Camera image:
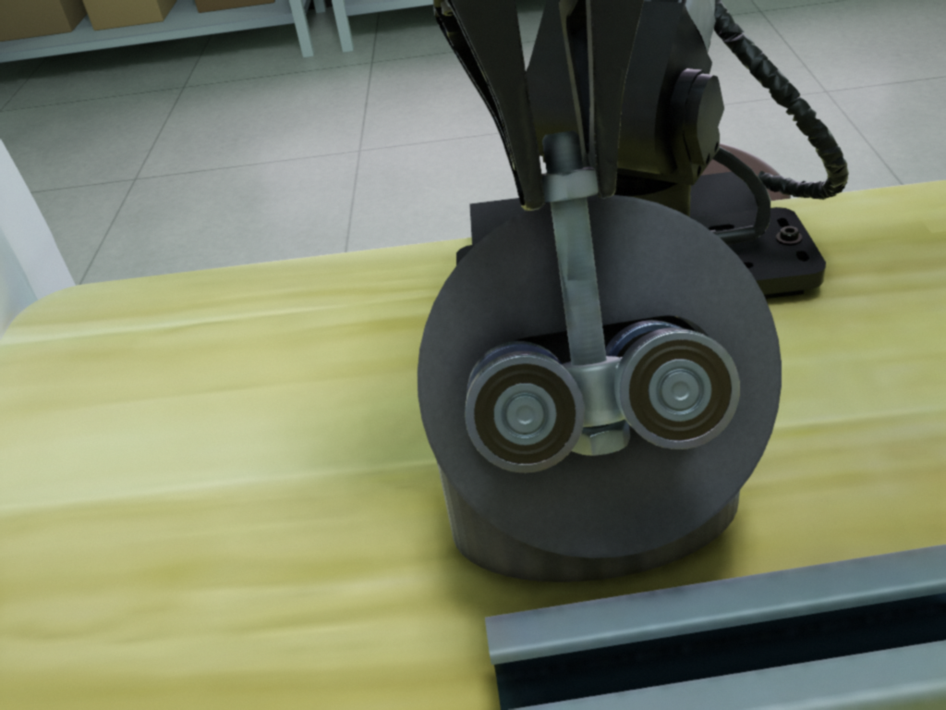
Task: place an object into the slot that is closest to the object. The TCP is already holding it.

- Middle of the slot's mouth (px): (600, 379)
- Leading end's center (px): (584, 381)
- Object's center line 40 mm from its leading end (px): (599, 399)
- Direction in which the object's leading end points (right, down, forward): [0.01, -0.10, 0.99]
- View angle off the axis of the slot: 11°

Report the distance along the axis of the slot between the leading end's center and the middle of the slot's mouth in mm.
Can't tell exactly when looking along the axis: about 0 to 25 mm. A look from the side would settle it.
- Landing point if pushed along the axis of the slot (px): (583, 381)

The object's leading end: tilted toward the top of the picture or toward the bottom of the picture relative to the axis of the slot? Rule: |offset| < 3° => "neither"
neither

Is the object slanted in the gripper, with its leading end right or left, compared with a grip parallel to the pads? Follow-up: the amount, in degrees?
Right, 2°
